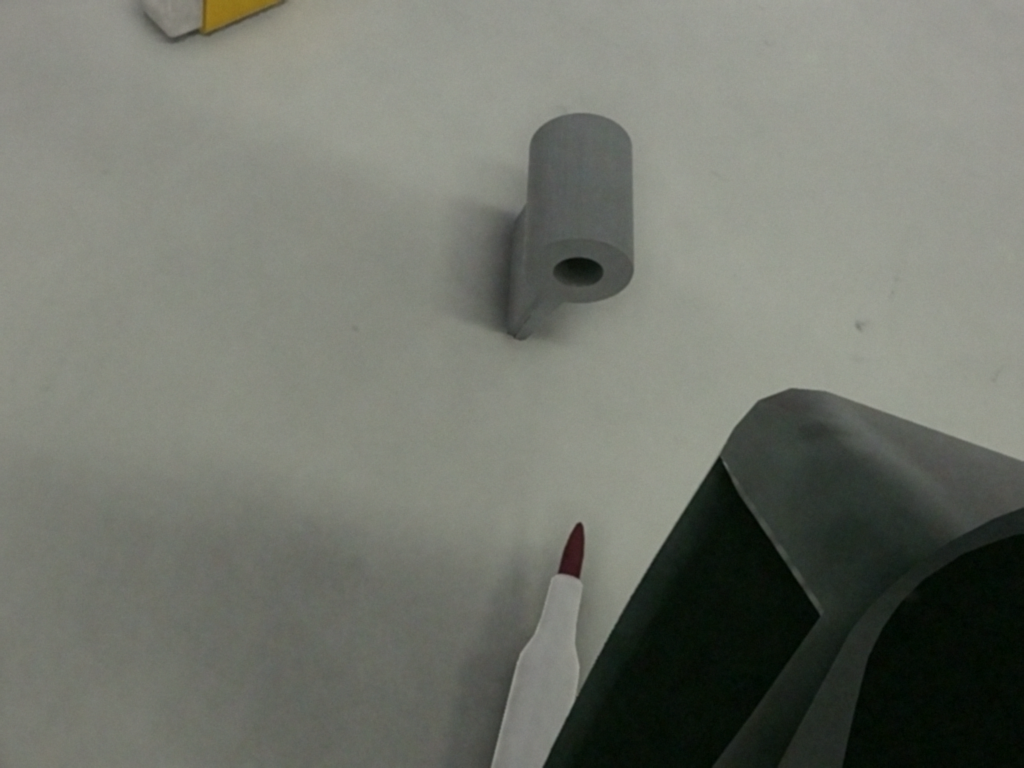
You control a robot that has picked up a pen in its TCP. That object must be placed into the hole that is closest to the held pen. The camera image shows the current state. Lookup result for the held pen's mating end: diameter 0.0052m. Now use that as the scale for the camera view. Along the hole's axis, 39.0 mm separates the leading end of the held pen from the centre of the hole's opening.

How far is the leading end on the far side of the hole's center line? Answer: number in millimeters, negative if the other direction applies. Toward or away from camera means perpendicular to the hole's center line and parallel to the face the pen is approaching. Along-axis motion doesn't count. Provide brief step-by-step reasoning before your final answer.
Leading end at (580, 522), hole at (578, 272)
Gap along the axis ≈ 39.0 mm
Pushed straight in, it lands at (583, 306)
Its miss has a component of 34.3 px farther from the camera
Scale that way ≈ 3.47 px/mm
Offset = 34.3 / 3.47 = 9.9 mm
Final answer: 9.9

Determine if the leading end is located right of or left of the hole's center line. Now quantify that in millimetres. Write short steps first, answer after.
Leading end at (580, 522), hole at (578, 272)
Gap along the axis ≈ 39.0 mm
Pushed straight in, it lands at (583, 306)
Its miss has a component of 5.9 px right
Scale that way ≈ 6.03 px/mm
Offset = 5.9 / 6.03 = 1.0 mm
Final answer: right, 1.0 mm

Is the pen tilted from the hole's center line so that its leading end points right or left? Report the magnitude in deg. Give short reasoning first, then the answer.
Leading end at (580, 522)
30 mm back along its center line: (535, 725)
If it were straight, that would be at (577, 730)
The difference has a component of 41.6 px left
At about 7.38 px/mm, that's 41.6 / 7.38 = 5.6 mm
Its rear end leans asin(5.6 / 30) = 11° that way, so its leading end points right
Final answer: right, 11 degrees

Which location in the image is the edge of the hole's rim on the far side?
(578, 287)

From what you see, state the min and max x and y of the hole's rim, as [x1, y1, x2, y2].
[553, 257, 603, 287]

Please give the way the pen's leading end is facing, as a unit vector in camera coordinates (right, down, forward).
[0.24, -0.85, 0.46]
